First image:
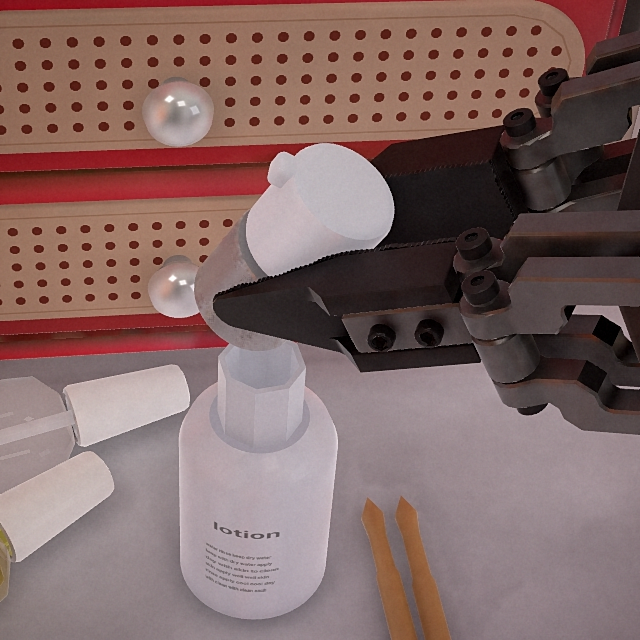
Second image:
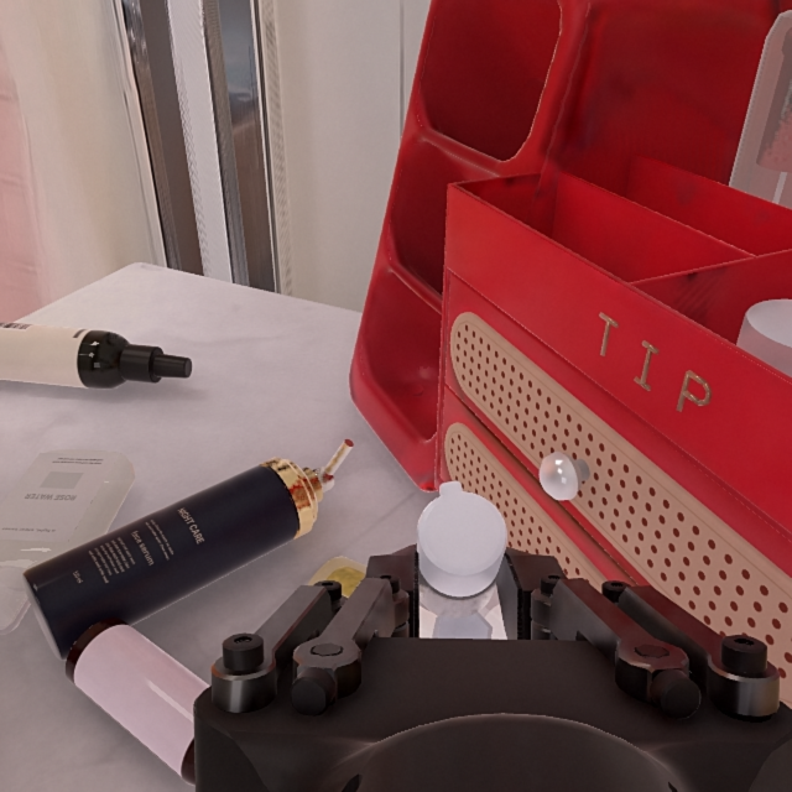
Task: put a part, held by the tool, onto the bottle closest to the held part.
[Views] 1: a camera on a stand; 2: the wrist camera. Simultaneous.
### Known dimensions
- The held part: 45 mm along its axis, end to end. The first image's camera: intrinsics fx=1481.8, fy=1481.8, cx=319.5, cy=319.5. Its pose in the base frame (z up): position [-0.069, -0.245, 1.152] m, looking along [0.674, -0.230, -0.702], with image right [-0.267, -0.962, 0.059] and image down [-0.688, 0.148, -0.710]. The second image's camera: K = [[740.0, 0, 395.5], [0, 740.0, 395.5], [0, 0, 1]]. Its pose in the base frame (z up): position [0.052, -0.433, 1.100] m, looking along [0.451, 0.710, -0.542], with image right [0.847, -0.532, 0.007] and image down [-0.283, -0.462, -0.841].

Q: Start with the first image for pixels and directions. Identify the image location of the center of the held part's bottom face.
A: (243, 303)
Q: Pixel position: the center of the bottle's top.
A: (262, 361)
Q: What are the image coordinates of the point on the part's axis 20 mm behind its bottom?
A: (286, 255)
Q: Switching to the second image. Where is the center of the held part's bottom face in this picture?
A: (455, 578)
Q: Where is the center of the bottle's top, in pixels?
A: (462, 631)
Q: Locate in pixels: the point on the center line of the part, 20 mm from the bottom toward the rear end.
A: (458, 559)
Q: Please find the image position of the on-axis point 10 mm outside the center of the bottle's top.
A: (464, 610)
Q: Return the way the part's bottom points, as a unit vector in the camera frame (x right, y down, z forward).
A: [0.03, 0.49, 0.87]
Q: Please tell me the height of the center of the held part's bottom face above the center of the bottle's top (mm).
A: 20.3
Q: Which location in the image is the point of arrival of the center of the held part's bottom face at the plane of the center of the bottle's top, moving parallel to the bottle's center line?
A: (452, 622)
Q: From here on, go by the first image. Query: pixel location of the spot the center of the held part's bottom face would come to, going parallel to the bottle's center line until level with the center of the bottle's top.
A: (241, 367)
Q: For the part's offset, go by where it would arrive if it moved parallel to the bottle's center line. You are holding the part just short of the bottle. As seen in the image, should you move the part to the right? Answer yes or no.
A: Yes
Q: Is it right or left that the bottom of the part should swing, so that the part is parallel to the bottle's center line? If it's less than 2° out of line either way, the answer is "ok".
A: right
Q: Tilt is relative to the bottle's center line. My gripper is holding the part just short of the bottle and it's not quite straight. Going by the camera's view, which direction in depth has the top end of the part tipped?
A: Toward the camera
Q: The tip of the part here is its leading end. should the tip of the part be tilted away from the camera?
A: no
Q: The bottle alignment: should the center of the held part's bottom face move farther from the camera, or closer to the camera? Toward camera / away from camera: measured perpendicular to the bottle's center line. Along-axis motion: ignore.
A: farther
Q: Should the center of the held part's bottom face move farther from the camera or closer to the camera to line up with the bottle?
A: farther
